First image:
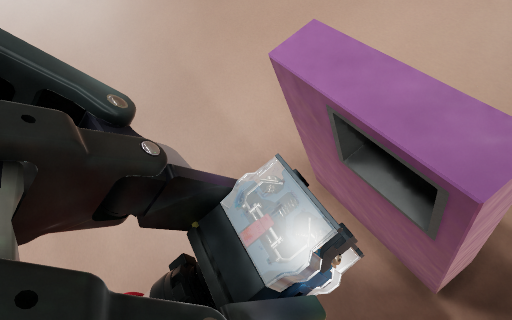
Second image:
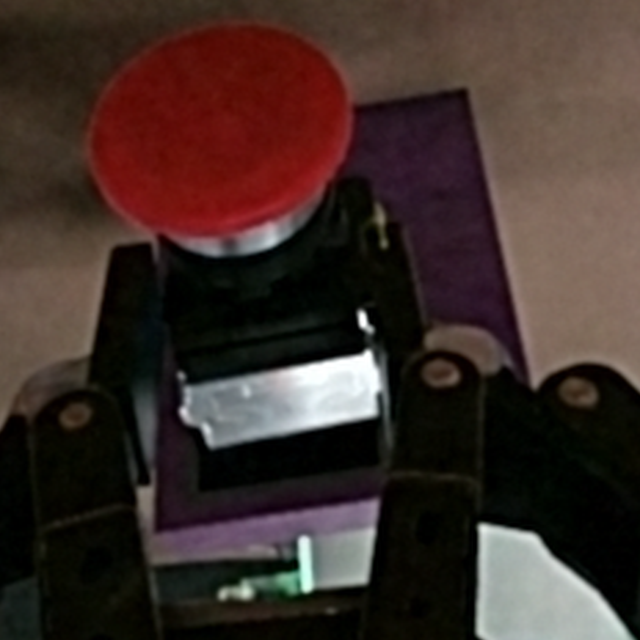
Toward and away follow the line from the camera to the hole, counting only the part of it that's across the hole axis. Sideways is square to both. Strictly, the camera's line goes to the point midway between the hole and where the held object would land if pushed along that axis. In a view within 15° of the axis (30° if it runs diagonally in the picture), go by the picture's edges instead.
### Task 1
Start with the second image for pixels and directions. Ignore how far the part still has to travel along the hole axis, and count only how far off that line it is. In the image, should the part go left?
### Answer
Yes

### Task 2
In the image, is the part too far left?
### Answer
No

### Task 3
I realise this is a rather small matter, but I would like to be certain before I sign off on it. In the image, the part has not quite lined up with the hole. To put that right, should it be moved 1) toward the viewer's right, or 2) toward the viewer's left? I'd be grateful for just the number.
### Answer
2

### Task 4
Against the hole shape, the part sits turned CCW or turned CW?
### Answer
CCW

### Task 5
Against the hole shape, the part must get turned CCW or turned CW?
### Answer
CW

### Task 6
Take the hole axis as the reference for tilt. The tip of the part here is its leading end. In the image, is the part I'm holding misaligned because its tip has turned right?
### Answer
No

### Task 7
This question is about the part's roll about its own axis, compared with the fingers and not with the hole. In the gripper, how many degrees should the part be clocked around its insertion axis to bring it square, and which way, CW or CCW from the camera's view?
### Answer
3° CW

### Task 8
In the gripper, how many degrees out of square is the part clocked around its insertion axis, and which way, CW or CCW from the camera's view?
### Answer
3° CCW

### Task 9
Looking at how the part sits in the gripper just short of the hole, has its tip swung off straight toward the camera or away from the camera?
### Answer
Its tip has swung 6° toward the camera.

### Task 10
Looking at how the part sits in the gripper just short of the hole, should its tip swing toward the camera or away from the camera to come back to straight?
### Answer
Its tip should swing 6° away from the camera.
